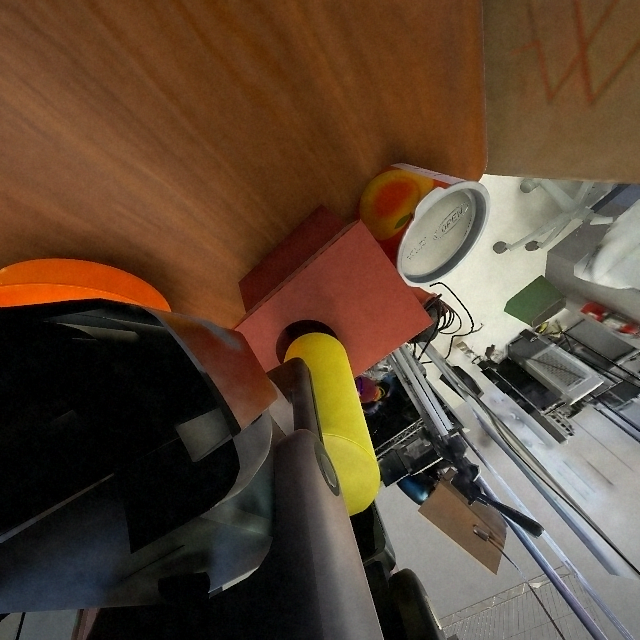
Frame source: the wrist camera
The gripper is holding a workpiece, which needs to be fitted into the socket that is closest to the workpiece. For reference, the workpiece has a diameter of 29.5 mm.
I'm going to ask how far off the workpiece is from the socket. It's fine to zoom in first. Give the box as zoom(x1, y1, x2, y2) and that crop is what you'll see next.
zoom(270, 290, 410, 430)
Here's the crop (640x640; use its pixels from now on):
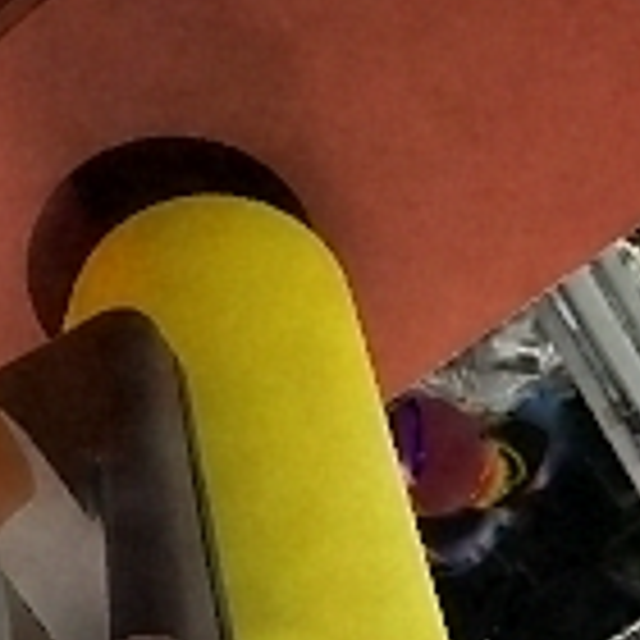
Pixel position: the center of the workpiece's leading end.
[211, 325]
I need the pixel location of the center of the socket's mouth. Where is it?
[174, 275]
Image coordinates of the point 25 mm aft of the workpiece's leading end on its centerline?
[212, 473]
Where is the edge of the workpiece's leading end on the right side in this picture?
[352, 329]
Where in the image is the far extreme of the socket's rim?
[171, 402]
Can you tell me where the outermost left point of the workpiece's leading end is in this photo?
[69, 322]
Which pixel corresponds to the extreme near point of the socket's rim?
[177, 135]
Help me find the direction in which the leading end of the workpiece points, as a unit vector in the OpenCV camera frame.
[-0.02, -0.31, 0.95]
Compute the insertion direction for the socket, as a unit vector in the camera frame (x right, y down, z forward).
[-0.02, -0.33, 0.94]
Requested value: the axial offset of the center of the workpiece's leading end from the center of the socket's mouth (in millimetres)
3.0 mm
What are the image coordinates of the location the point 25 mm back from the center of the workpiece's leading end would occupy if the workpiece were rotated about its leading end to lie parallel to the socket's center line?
[212, 478]
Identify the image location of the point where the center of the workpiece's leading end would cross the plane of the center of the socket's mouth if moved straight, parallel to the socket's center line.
[211, 311]
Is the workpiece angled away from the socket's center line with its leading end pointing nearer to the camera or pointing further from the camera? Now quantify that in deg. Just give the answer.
further, 1°
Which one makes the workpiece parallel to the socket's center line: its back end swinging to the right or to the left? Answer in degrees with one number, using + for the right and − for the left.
0
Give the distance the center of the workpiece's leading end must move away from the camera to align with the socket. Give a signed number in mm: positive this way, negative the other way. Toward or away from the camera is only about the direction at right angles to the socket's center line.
-4.2
